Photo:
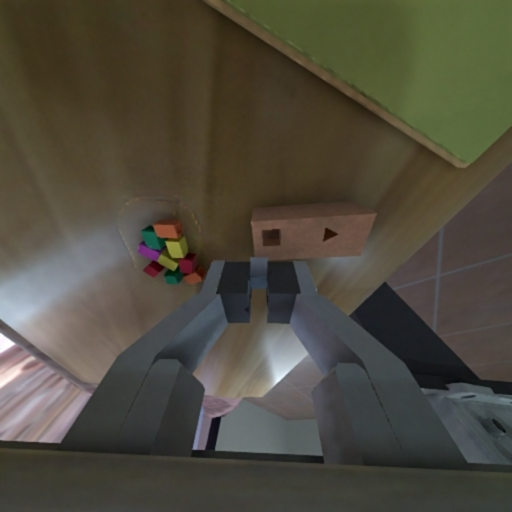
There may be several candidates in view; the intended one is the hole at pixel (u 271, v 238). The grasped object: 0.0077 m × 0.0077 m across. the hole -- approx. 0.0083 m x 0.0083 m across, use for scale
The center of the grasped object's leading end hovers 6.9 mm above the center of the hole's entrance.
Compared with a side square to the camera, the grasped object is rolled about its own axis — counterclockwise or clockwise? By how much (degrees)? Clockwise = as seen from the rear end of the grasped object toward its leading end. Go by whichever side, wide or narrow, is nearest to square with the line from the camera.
1.6 degrees counterclockwise
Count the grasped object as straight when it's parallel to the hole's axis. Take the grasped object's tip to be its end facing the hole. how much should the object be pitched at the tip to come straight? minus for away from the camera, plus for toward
-4.8°
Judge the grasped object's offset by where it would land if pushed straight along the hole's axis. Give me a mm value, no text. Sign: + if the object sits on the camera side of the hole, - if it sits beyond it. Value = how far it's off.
-9.1
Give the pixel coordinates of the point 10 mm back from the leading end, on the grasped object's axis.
(258,280)
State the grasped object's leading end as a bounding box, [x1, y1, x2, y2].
[250, 257, 267, 269]
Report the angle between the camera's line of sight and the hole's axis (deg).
27.8
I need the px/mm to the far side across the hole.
2.0
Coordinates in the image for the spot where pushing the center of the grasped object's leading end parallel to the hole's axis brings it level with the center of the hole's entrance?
(259,255)
